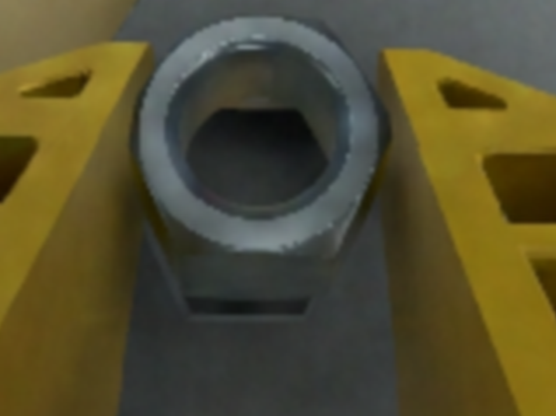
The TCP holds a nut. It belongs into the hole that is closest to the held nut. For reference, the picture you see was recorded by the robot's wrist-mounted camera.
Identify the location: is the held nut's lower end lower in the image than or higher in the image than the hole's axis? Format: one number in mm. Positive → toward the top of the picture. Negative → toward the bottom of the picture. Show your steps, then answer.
Leading end at (257, 176), hole at (246, 205)
Gap along the axis ≈ 22.6 mm
Pushed straight in, it lands at (260, 185)
Its miss has a component of 20.0 px toward the top of the picture
Scale that way ≈ 9.27 px/mm
Offset = 20.0 / 9.27 = 2.2 mm
Final answer: 2.2

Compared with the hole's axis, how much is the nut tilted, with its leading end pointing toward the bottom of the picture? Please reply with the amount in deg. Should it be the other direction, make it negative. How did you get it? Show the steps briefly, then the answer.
Leading end at (257, 176)
10 mm back along its center line: (258, 129)
If it were straight, that would be at (255, 170)
The difference has a component of 41.9 px toward the top of the picture
At about 12.09 px/mm, that's 41.9 / 12.09 = 3.5 mm
Its tail end leans asin(3.5 / 10) = 20° that way, so its leading end points toward the bottom of the picture
Final answer: 20

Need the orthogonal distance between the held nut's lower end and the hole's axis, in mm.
2.7 mm
